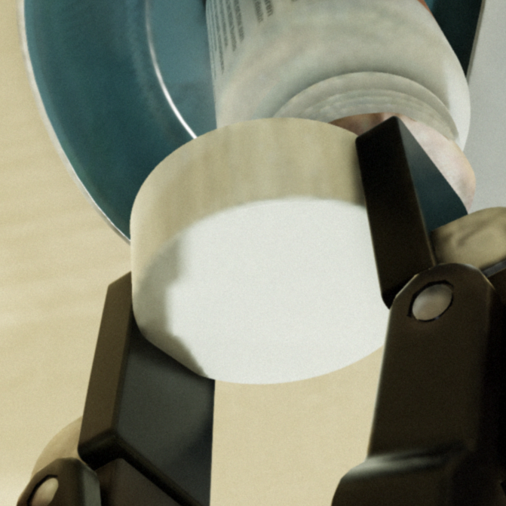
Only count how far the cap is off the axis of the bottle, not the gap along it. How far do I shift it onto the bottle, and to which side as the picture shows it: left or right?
17.4 mm to the right
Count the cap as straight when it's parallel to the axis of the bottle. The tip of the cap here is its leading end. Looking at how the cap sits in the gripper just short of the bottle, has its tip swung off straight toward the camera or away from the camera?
Its tip has swung 9° toward the camera.
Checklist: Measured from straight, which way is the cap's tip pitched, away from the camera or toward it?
The tip is pitched 9° toward the camera.
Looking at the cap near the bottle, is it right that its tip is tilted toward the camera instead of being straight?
Yes
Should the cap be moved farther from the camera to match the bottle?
Yes
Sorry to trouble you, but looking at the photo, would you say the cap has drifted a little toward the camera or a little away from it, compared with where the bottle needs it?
toward
